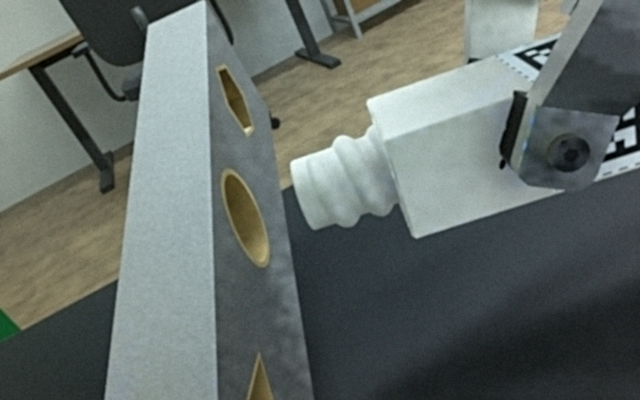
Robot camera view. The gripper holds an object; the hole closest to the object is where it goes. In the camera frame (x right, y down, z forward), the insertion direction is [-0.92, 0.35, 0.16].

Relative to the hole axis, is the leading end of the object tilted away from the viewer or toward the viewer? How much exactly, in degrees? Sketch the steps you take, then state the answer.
If it were straight, the object would be seen about 79° from end-on
It's seen about 82° from end-on
Its rear end leans 82 - 79 = 3° away from the viewer, so its leading end points toward the viewer
Answer: 3 degrees toward
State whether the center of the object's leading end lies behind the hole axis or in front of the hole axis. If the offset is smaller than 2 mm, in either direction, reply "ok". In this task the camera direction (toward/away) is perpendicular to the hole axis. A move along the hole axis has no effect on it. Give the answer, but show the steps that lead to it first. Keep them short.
Leading end at x=302, y=196, hole at x=246, y=217
Gap along the axis ≈ 16.9 mm
Pushed straight in, it lands at x=247, y=217
Its miss has a component of 0.6 px away from the viewer
Scale that way ≈ 1.05 px/mm
Offset = 0.6 / 1.05 = 0.6 mm
Answer: ok
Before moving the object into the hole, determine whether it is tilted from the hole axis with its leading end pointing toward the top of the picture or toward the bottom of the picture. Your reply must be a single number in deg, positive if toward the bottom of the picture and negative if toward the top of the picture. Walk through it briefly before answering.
Leading end at x=302, y=196
50 mm back along its center line: x=478, y=137
If it were straight, that would be at x=476, y=128
The difference has a component of 8.7 px toward the bottom of the picture
At about 3.77 px/mm, that's 8.7 / 3.77 = 2.3 mm
Its rear end leans asin(2.3 / 50) = 3° that way, so its leading end points toward the top of the picture
Answer: -3
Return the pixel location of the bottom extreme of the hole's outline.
x=263, y=260
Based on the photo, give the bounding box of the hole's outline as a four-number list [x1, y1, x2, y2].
[224, 173, 266, 261]
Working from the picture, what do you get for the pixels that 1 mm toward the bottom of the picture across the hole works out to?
3.6
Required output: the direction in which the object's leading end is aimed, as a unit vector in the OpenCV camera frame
[-0.94, 0.31, 0.10]
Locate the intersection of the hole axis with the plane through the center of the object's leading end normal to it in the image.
x=301, y=196
